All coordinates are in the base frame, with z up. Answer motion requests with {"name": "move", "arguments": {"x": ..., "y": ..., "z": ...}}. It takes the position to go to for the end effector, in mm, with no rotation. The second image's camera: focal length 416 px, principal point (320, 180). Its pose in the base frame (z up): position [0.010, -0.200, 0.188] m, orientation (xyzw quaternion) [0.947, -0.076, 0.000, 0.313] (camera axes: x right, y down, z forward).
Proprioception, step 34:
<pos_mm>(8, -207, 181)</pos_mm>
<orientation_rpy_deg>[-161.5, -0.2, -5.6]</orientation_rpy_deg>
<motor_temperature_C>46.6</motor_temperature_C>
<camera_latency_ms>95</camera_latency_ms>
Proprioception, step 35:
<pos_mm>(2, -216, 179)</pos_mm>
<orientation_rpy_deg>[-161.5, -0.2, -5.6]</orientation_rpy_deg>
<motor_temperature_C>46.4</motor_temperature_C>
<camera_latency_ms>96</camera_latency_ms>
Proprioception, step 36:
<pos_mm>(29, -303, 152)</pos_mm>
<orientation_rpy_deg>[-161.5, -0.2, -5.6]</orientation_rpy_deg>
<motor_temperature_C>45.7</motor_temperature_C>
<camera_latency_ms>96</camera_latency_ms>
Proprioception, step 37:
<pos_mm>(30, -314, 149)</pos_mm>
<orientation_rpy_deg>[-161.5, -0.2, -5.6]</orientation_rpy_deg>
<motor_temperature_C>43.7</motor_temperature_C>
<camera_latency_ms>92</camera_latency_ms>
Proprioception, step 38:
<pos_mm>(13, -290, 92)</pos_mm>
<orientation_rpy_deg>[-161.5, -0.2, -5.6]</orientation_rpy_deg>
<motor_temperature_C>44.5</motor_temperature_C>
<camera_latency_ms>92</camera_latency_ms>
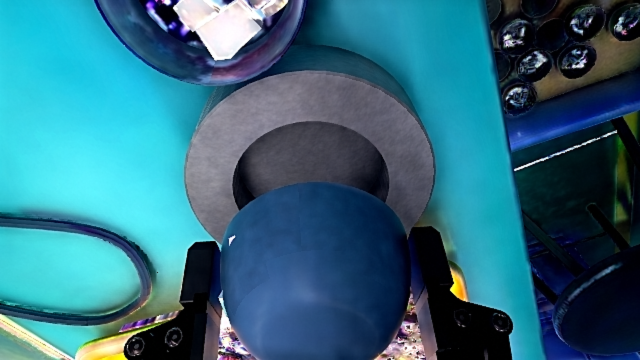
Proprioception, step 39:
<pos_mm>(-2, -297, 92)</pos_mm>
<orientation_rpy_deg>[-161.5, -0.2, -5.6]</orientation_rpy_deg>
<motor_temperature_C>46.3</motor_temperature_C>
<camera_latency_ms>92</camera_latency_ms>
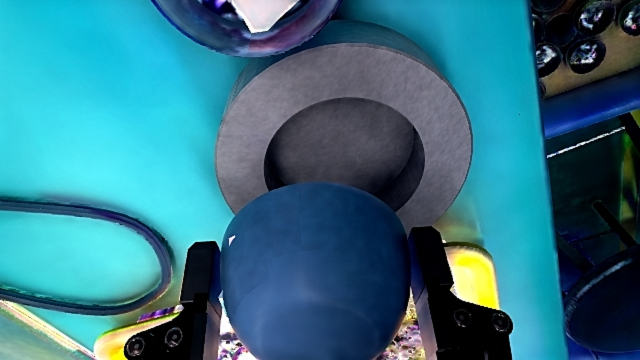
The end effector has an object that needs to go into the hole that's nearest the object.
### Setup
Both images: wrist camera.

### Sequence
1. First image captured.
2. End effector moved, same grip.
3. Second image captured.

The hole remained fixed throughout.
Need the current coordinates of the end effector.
(-2, -297, 92)
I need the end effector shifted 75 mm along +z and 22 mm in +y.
{"name": "move", "arguments": {"x": -2, "y": -275, "z": 167}}
